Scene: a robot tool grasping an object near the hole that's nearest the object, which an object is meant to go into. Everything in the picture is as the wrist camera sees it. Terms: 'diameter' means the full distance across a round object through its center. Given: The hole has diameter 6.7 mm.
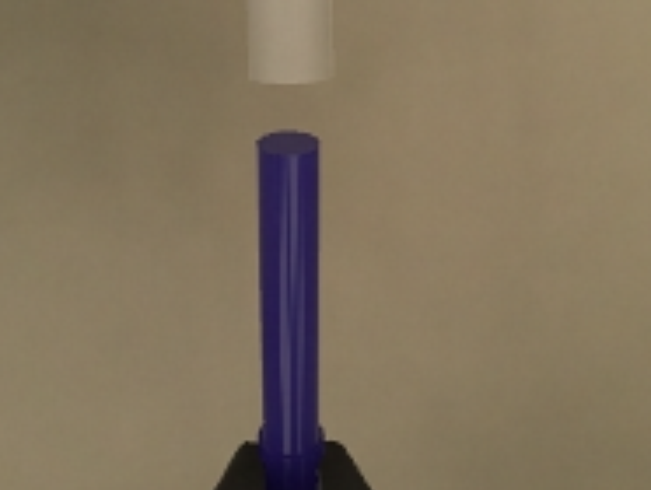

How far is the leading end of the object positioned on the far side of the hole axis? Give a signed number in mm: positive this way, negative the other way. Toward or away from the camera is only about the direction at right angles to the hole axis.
-4
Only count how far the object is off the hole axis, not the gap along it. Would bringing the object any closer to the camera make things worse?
Yes
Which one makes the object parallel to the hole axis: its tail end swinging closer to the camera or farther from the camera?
Closer
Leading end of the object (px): x=288, y=142
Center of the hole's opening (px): x=290, y=76
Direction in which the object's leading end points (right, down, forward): [0.00, -0.92, -0.40]
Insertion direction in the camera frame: [-0.01, -0.97, -0.25]
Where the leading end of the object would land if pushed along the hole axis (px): x=287, y=83
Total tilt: 9°
